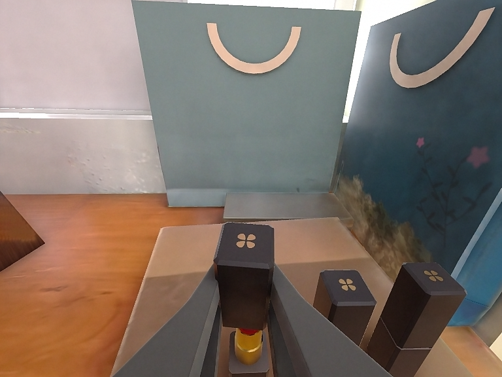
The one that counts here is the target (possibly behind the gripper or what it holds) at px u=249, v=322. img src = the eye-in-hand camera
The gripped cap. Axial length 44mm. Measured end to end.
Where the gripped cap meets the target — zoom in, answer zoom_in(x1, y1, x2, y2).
zoom_in(180, 220, 320, 360)
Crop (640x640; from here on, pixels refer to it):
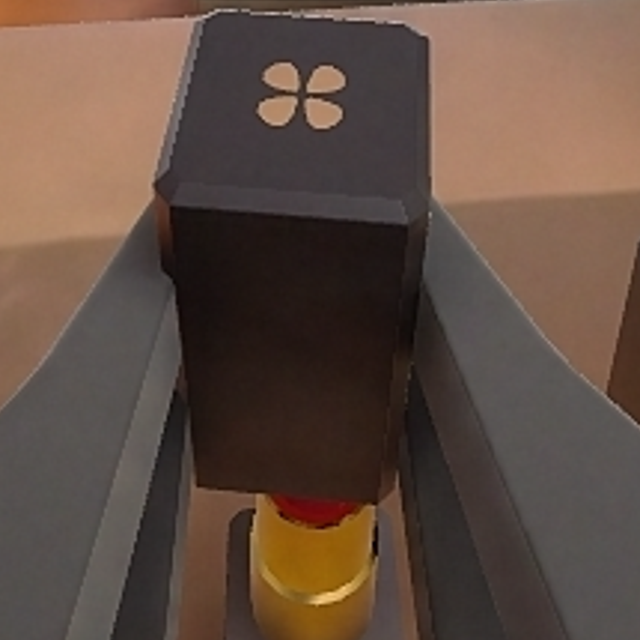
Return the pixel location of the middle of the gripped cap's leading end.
[297, 389]
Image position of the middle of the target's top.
[317, 467]
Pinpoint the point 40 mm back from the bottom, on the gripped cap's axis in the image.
[301, 127]
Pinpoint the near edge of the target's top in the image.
[316, 529]
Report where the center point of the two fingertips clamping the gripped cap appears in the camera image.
[291, 224]
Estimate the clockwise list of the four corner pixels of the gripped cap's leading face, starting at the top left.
[215, 290], [399, 306], [394, 507], [179, 486]
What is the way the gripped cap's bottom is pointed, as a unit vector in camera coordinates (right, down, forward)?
[-0.02, 0.82, 0.57]
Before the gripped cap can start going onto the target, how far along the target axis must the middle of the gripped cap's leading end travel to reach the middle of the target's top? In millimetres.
12 mm
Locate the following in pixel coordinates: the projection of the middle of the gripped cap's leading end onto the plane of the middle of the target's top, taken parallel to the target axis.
[295, 463]
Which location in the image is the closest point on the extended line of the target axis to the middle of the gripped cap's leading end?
[320, 392]
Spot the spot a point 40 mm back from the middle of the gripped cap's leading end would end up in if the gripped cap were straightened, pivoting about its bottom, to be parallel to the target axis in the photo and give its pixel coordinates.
[303, 79]
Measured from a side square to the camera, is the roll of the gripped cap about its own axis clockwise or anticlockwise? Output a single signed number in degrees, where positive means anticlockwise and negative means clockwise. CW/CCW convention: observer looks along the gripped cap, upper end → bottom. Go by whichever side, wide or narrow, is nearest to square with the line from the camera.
-5
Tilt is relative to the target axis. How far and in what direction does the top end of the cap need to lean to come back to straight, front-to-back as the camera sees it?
8° away from the camera
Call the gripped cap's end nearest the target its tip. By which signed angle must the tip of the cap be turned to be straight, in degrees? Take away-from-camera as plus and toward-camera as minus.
-8°
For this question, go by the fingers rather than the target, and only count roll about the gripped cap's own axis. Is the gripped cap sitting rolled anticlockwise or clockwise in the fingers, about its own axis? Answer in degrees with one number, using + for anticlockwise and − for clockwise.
-7
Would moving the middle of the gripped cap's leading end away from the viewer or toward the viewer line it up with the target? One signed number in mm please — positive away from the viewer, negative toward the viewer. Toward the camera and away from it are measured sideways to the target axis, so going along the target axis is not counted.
0
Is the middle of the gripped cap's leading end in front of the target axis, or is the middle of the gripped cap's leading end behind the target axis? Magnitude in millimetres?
0 mm
